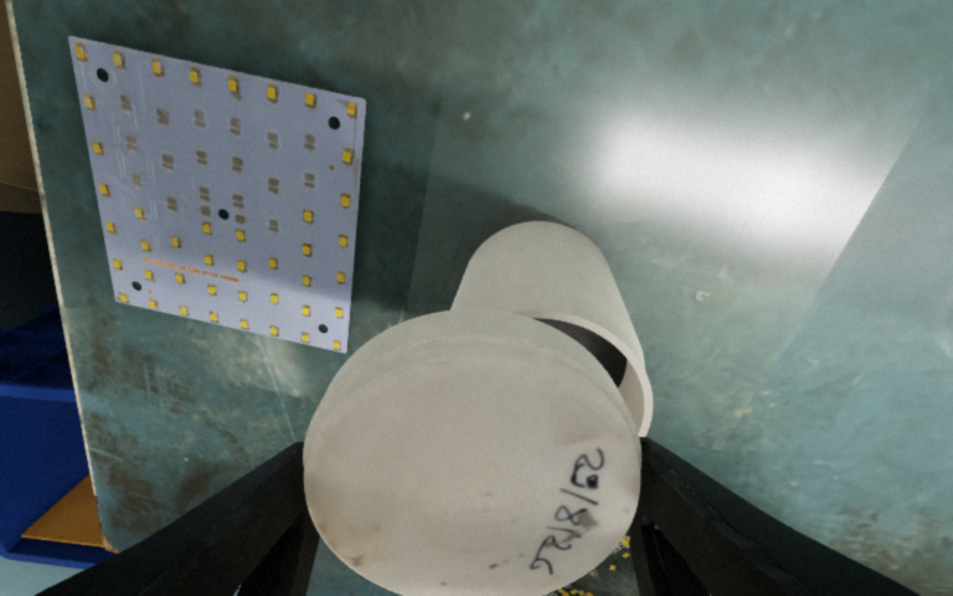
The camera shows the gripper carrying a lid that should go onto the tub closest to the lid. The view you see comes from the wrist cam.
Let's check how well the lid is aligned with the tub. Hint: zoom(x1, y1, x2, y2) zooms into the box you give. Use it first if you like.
zoom(210, 76, 730, 596)
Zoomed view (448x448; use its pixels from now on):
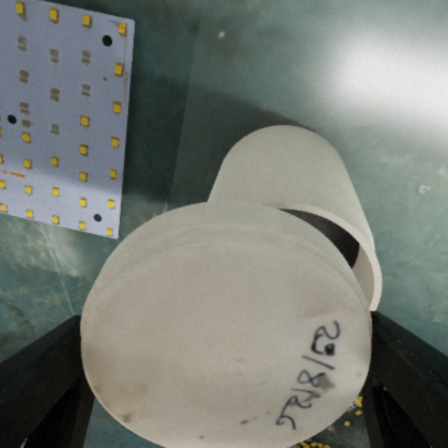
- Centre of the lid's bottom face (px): [226, 315]
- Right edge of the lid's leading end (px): [355, 319]
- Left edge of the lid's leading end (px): [96, 311]
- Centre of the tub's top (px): [281, 288]
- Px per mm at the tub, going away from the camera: 2.9
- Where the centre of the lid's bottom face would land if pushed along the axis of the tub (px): [233, 275]
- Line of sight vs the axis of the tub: 39 degrees
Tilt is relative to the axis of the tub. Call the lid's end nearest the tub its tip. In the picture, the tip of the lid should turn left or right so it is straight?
right
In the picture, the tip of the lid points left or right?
left
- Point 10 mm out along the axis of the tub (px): [281, 313]
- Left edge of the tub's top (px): [186, 277]
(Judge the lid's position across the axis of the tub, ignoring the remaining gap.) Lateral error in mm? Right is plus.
-13 mm
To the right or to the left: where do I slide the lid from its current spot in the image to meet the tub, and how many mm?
To the right, 13 mm
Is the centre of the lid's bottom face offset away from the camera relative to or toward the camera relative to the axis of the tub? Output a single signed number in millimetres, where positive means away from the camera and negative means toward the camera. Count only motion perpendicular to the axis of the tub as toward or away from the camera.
-3
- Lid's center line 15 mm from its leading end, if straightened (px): [217, 366]
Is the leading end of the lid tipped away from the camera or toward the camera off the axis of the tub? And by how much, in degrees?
Away, 1 degree
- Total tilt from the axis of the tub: 7 degrees
